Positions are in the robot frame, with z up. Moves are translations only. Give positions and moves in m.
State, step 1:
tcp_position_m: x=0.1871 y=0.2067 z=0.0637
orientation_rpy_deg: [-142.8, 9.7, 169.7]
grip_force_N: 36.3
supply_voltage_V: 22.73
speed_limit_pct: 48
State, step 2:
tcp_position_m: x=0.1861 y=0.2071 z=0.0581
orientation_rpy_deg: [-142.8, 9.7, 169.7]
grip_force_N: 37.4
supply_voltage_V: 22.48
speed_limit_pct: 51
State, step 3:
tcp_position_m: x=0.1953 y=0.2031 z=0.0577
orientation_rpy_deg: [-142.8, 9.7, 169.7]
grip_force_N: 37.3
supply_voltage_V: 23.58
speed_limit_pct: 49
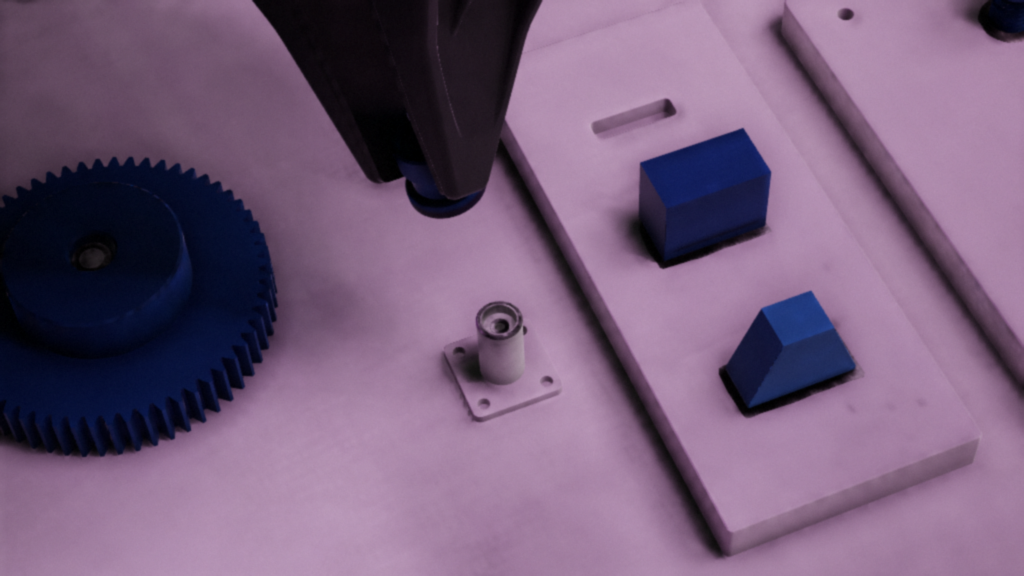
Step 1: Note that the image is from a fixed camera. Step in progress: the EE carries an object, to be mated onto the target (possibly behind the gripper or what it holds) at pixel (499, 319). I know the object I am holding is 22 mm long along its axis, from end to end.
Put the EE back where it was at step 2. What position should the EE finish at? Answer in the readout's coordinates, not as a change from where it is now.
x=0.1861 y=0.2071 z=0.0581
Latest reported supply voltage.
23.58 V
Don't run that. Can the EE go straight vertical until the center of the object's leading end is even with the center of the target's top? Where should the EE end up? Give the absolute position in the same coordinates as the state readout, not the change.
x=0.1953 y=0.2031 z=0.0300
